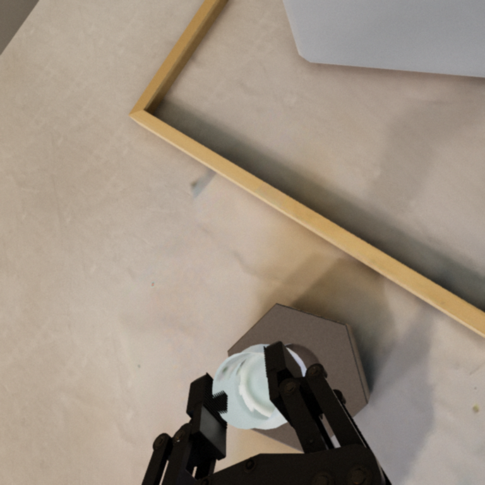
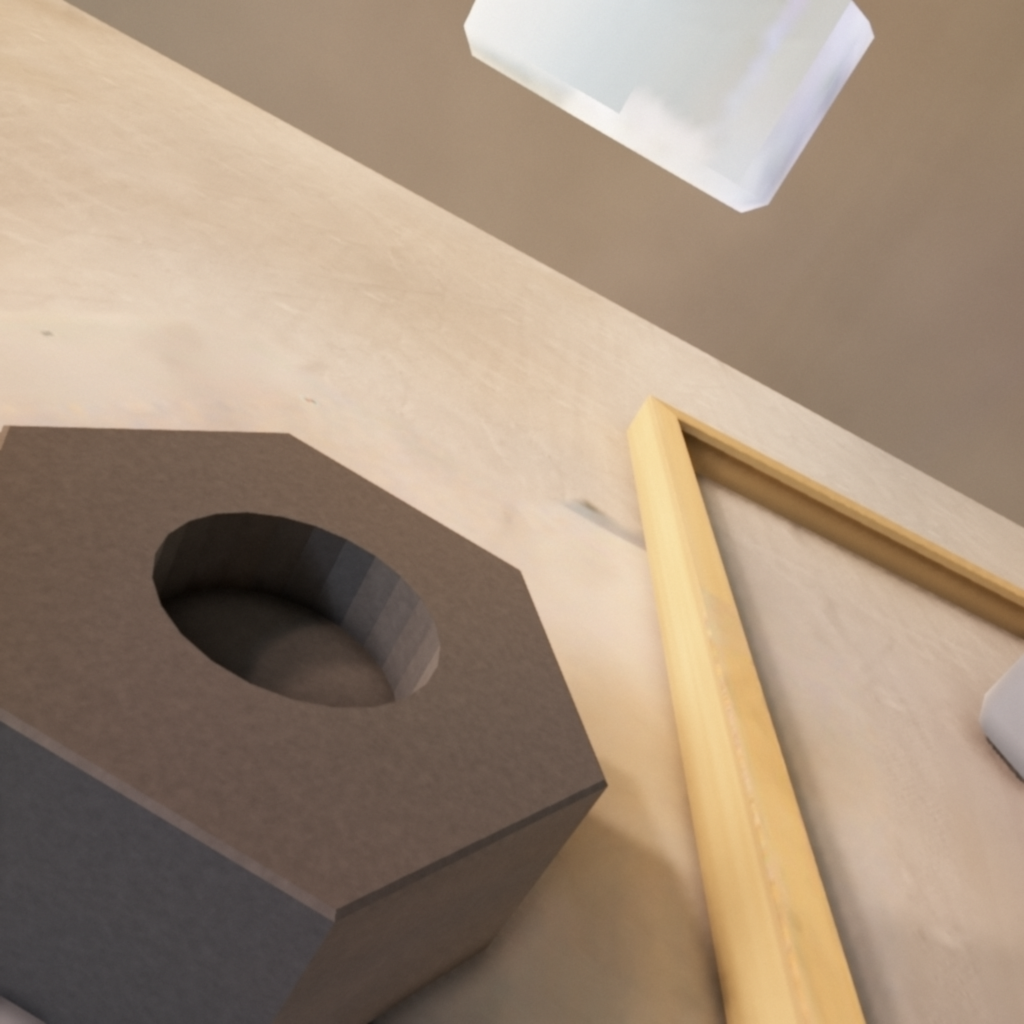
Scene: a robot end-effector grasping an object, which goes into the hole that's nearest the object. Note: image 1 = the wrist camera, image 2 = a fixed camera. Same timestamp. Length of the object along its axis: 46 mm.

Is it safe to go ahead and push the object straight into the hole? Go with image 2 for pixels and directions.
Not yet. Swing the object's back end 2.2 deg to the near side, pivoting on its leading end. Shift the object 8 mm left and 3 mm to the far side. Then guide it straight in.
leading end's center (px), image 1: (274, 382)
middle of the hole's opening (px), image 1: (292, 375)
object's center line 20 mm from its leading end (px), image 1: (263, 386)
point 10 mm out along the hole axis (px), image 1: (289, 377)
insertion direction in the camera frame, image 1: [0.33, 0.20, 0.92]
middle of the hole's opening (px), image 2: (305, 601)
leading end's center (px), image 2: (609, 135)
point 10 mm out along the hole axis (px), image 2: (331, 547)
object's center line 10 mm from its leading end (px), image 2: (657, 45)
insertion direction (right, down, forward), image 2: [-0.46, 0.79, 0.41]
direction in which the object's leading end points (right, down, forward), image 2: [-0.47, 0.80, 0.37]
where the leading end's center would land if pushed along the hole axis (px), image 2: (346, 635)
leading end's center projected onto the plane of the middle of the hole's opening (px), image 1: (302, 370)
